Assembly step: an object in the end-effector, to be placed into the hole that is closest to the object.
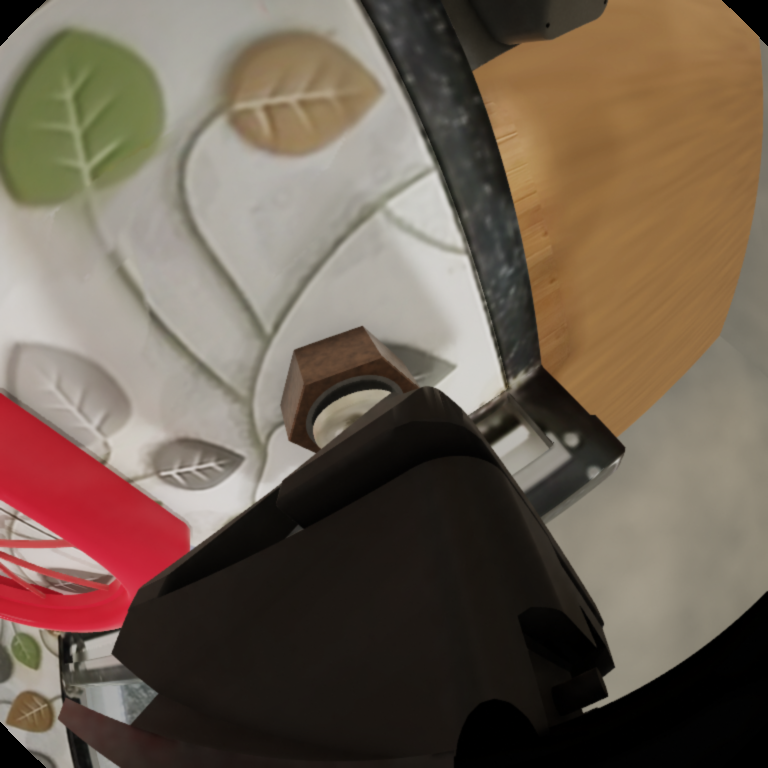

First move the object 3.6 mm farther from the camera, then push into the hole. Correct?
Not yet. Swing the object's rear end 3° right and 8° closer to the camera, pivoting on its leading end. Then make that move, and push it straight in.

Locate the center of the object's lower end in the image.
[358, 419]

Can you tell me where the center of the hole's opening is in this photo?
[356, 416]

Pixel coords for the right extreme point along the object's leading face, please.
[401, 401]

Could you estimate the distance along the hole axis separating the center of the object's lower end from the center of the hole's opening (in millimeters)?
4.3 mm

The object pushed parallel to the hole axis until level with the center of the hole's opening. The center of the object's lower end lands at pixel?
[353, 410]
